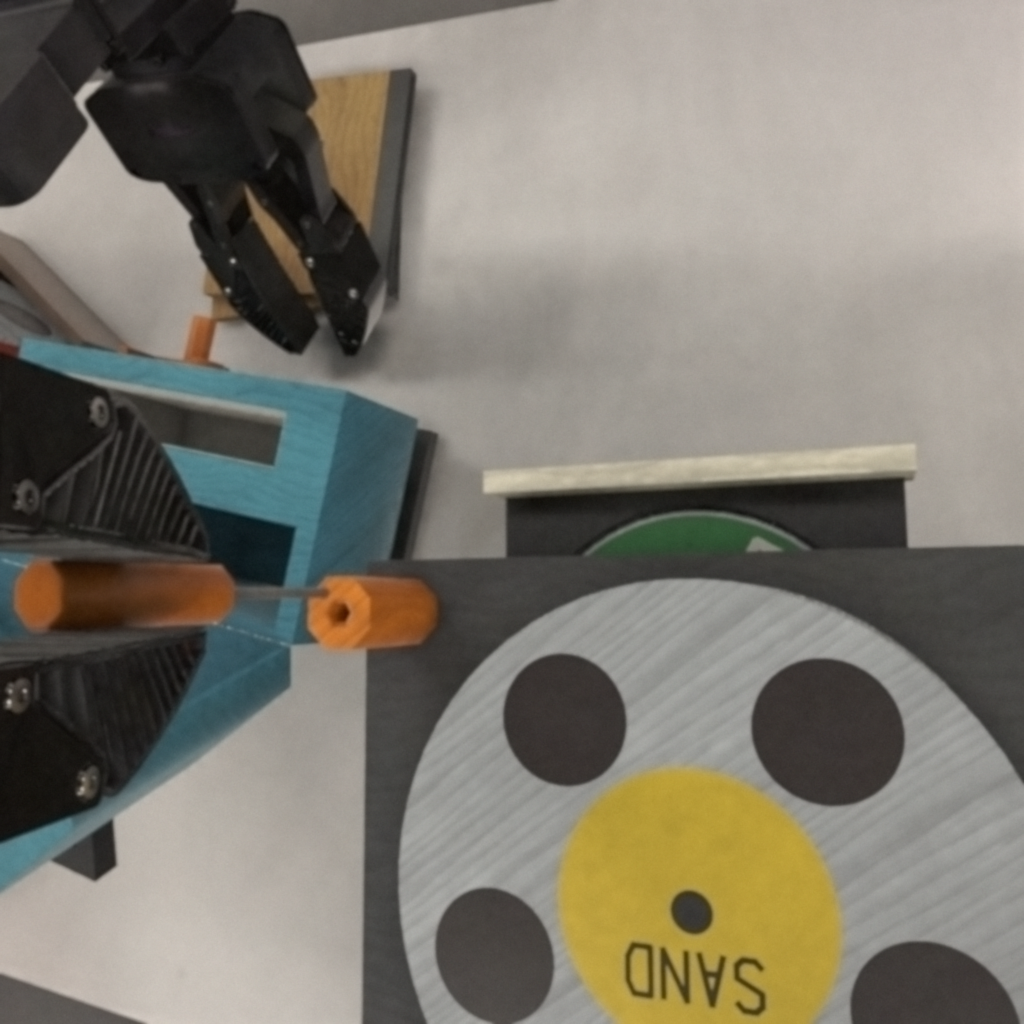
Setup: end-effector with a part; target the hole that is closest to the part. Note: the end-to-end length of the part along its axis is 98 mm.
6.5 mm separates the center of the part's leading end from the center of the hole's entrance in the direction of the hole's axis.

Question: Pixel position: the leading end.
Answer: (327, 592)
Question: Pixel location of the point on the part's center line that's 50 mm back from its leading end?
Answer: (208, 593)
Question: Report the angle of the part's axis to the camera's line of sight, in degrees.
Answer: 34.9 degrees
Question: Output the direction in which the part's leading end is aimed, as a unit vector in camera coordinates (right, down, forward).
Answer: [0.40, 0.08, 0.92]
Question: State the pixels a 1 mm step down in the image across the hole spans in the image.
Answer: 3.3
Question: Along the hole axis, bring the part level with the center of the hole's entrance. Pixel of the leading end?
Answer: (339, 593)
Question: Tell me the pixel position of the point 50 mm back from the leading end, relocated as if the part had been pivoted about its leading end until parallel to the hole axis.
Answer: (212, 590)
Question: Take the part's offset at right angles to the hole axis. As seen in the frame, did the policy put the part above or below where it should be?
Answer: Above
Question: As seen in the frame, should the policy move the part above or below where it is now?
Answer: Below
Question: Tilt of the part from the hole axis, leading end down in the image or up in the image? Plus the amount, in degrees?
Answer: up, 0.8 degrees
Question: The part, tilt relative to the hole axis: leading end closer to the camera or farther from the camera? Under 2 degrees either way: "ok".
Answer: ok
